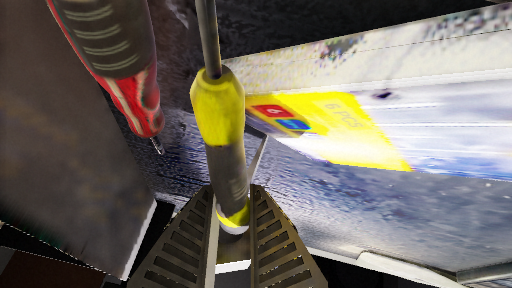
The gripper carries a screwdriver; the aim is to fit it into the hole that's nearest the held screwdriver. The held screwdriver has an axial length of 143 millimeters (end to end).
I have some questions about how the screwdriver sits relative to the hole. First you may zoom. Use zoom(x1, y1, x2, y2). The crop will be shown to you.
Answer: zoom(190, 170, 290, 270)
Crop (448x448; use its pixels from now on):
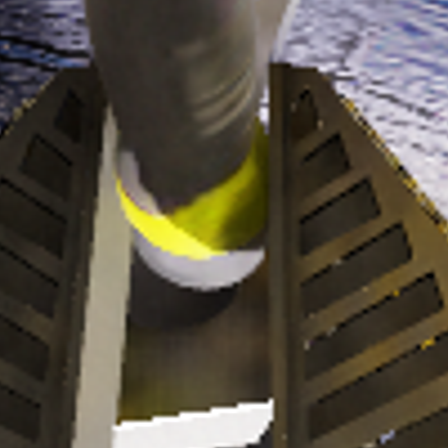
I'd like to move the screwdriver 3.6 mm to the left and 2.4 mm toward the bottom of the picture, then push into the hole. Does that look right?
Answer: No. Swing the screwdriver's rear end 5° to the right, pivoting on its leading end. Then make that move, and push it straight in.
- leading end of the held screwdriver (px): (201, 223)
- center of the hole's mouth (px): (165, 248)
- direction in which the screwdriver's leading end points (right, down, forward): [-0.02, 0.52, 0.86]
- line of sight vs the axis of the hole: 14°
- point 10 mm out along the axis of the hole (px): (168, 222)
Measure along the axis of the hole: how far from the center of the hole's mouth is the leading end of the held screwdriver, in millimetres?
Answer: Hard to tell from nearly end-on: about 0 to 11 mm. A side view would help.
